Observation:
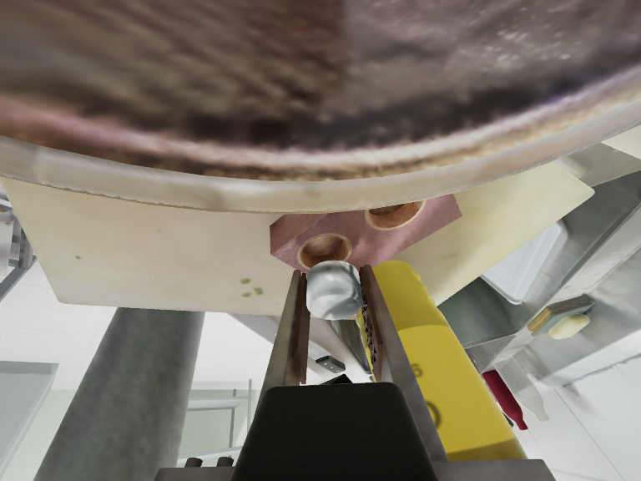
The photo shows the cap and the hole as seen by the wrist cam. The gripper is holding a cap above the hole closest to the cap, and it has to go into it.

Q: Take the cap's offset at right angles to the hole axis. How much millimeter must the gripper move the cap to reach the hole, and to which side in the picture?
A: 1 mm to the left
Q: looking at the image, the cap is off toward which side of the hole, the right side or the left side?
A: the right side
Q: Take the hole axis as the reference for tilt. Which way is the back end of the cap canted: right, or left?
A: It's canted left.
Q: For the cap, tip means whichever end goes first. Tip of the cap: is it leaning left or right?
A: Right.
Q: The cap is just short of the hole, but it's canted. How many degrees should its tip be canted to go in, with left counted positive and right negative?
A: +9°
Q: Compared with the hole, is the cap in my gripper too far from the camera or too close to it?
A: It's too far from the camera.
